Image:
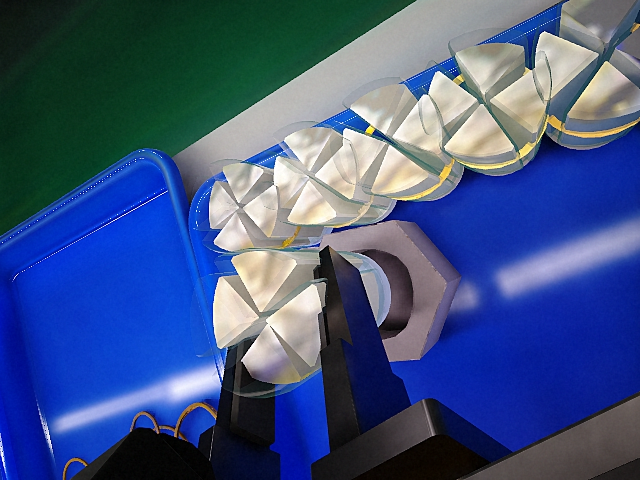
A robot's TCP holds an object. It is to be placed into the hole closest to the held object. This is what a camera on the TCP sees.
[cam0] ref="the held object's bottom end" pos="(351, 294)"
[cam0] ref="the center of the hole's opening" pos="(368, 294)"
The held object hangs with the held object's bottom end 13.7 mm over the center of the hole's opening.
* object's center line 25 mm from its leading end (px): (327, 300)
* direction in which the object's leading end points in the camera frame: [0.44, 0.00, 0.90]
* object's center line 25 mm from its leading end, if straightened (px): (327, 301)

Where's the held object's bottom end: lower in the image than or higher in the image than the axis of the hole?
higher

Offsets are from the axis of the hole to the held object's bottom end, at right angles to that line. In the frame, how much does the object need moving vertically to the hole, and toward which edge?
2.4 mm, toward the bottom edge

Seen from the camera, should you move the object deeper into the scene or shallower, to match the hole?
Shallower

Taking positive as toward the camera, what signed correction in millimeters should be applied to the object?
+2.1 mm
